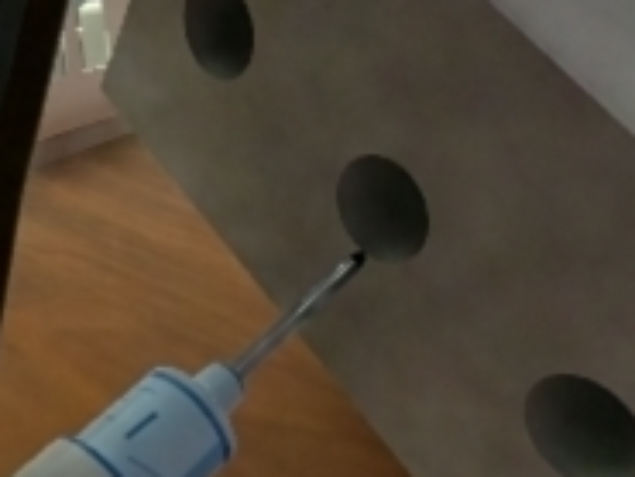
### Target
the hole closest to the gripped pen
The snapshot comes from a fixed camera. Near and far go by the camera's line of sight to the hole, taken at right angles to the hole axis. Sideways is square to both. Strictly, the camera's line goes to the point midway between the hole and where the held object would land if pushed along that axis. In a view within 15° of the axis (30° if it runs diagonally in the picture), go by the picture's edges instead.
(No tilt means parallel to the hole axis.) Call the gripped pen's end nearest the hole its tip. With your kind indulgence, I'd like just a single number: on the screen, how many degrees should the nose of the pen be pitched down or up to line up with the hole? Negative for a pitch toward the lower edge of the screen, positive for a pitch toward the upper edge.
-11.1°
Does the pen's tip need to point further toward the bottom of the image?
Yes
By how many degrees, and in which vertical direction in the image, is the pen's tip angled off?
11.1° up
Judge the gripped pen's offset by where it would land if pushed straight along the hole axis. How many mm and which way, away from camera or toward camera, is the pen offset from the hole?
3 mm away from the camera.
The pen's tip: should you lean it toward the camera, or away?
away
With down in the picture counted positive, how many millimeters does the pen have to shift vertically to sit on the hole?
-3 mm
